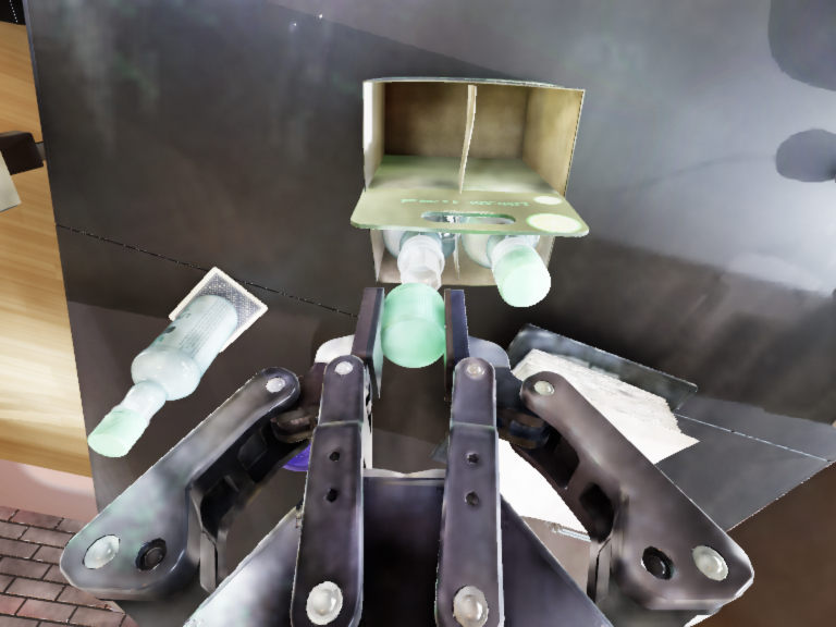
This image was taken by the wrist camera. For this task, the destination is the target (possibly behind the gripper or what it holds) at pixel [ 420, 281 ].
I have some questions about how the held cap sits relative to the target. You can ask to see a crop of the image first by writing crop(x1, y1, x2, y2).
crop(340, 200, 490, 350)
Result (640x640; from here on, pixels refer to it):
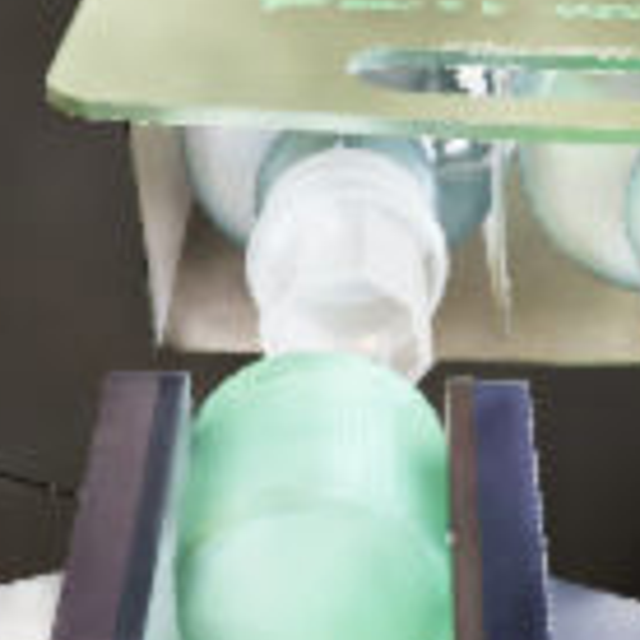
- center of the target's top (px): (346, 345)
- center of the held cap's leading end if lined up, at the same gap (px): (345, 516)

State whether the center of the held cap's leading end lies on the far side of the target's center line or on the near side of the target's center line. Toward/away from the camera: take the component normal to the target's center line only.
near side
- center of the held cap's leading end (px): (317, 460)
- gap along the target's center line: 35.2 mm
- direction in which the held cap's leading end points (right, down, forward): [0.01, -0.58, 0.81]
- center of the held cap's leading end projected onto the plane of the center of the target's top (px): (322, 294)
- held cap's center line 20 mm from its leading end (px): (312, 592)
